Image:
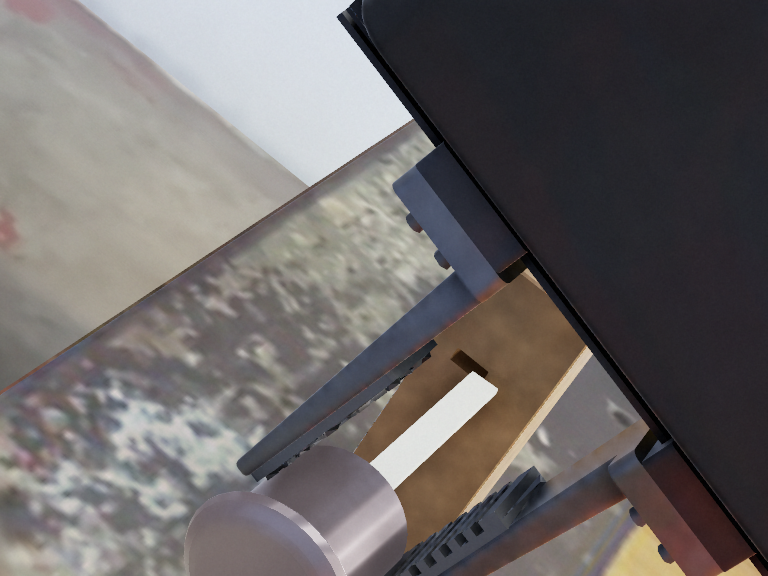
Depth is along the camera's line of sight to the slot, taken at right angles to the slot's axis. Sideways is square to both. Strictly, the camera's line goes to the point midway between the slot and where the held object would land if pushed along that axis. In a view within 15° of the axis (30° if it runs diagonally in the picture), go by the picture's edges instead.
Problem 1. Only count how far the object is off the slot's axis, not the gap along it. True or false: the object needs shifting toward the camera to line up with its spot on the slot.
False
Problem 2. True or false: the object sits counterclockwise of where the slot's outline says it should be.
True.
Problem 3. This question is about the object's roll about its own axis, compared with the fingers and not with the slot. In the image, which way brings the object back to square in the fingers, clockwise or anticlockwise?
clockwise
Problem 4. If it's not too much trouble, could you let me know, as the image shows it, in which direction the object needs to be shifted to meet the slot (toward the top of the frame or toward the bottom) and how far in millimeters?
Toward the top of the frame, 5.1 mm
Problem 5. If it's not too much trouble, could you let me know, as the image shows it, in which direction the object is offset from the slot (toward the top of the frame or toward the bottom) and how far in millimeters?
Toward the bottom of the frame, 5.1 mm
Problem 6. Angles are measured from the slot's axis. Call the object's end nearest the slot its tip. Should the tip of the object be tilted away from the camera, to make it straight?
Yes
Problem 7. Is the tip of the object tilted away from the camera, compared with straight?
No
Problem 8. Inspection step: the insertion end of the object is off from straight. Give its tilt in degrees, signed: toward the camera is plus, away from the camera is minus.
7°
